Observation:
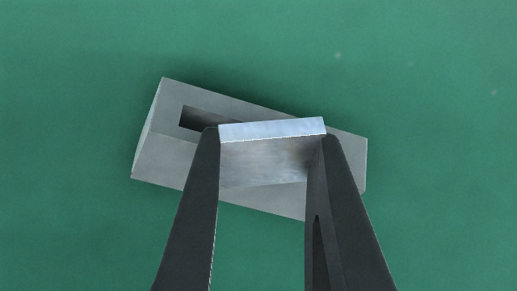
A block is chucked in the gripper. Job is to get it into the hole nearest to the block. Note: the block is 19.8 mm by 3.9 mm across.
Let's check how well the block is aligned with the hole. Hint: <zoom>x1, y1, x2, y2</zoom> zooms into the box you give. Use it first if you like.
<zoom>120, 31, 380, 291</zoom>
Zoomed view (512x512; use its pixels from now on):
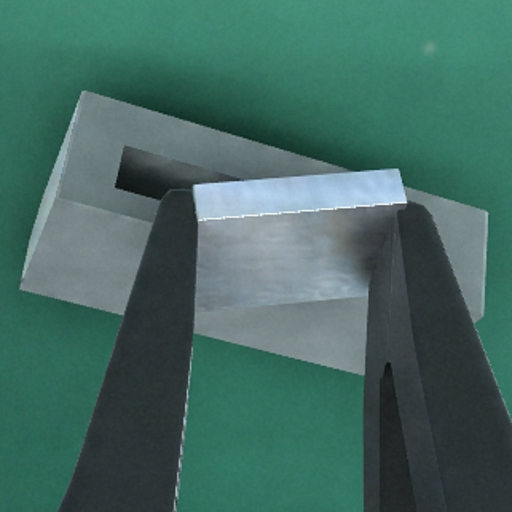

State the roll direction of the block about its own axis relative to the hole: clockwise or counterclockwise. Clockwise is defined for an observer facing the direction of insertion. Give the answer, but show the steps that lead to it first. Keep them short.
Across its leading end, its midline runs from (189, 297) to (368, 280)
Matched to the hole, that would run from (190, 275) to (370, 301)
So it's rolled about 15° counterclockwise
=> Counterclockwise

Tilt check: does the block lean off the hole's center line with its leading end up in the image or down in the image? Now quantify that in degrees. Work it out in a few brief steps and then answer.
Leading end at (280, 288)
10 mm back along its center line: (290, 244)
If it were straight, that would be at (314, 254)
The difference has a component of 8.4 px up in the image
At about 9.07 px/mm, that's 8.4 / 9.07 = 0.9 mm
Its tail end leans asin(0.9 / 10) = 5° that way, so its leading end points down in the image
=> Down, 5°

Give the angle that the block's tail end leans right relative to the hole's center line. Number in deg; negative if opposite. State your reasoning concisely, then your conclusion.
Leading end at (280, 288)
10 mm back along its center line: (290, 244)
If it were straight, that would be at (314, 254)
The difference has a component of 23.2 px left
At about 9.35 px/mm, that's 23.2 / 9.35 = 2.5 mm
Its tail end leans asin(2.5 / 10) = 14° that way, so its leading end points right
=> -14

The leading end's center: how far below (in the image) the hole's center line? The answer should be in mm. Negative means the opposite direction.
12.8

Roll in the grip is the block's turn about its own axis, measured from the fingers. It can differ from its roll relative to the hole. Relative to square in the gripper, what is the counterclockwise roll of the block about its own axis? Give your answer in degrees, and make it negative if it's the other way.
9

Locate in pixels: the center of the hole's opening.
(209, 191)

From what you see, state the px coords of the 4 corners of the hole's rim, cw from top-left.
(124, 144), (299, 195), (293, 237), (114, 187)

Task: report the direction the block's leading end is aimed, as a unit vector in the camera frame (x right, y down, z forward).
[-0.09, 0.50, 0.86]

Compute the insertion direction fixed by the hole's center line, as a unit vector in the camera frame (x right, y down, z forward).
[-0.34, 0.39, 0.86]

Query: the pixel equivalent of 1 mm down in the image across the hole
7.7

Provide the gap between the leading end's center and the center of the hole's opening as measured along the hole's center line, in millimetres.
4.8 mm

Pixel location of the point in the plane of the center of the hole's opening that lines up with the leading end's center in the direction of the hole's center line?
(266, 302)
